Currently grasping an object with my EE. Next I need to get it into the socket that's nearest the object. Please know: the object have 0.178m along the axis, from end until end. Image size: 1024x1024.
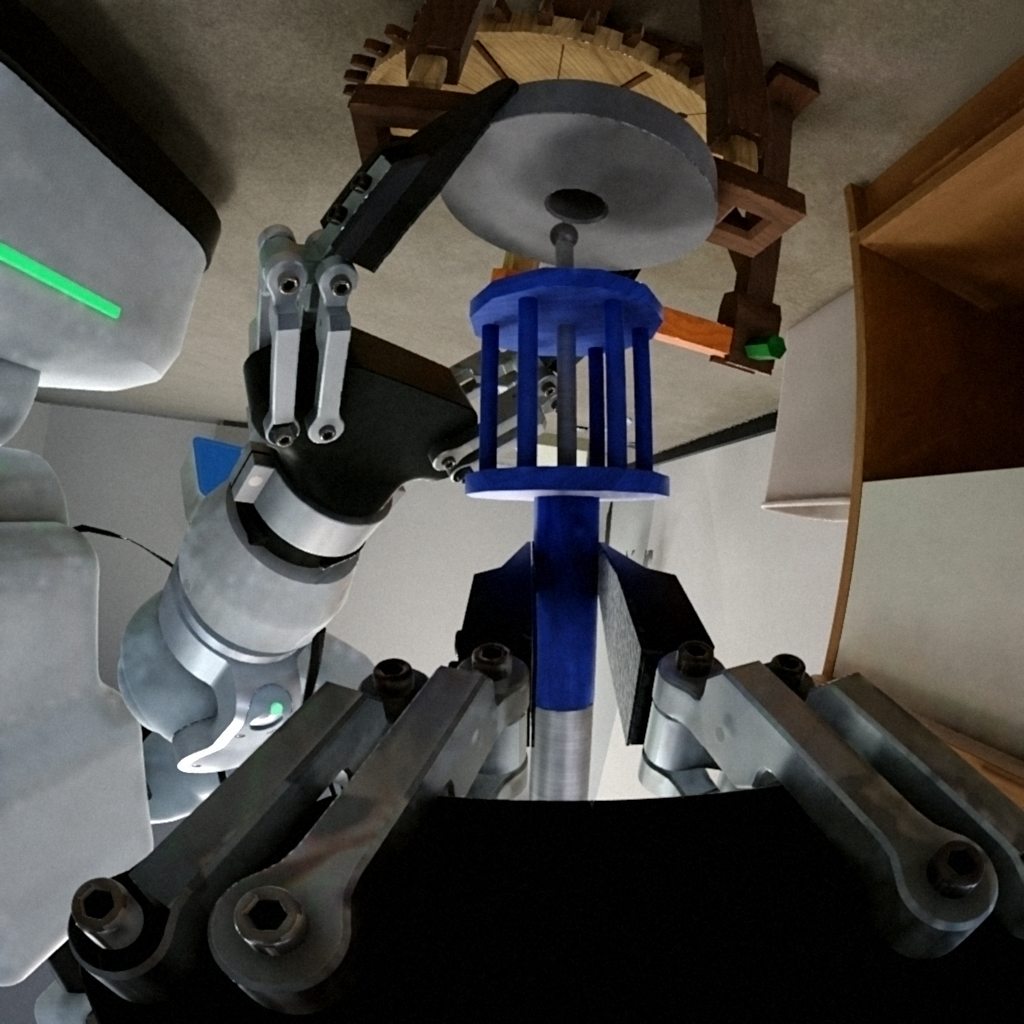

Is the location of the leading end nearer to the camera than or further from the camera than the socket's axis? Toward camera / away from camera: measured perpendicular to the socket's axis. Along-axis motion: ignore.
Nearer
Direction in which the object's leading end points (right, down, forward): [0.01, -1.00, 0.02]
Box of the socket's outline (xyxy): [546, 189, 606, 223]
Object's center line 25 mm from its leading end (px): (565, 303)
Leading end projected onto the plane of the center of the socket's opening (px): (567, 202)
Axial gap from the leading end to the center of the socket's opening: 8 mm
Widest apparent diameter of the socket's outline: 61 px
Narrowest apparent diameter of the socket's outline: 32 px
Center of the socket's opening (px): (576, 207)
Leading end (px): (563, 224)
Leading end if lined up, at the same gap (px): (573, 229)
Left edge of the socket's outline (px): (546, 202)
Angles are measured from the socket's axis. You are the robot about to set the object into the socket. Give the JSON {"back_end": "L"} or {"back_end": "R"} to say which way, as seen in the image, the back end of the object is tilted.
{"back_end": "R"}
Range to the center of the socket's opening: 16.0 cm
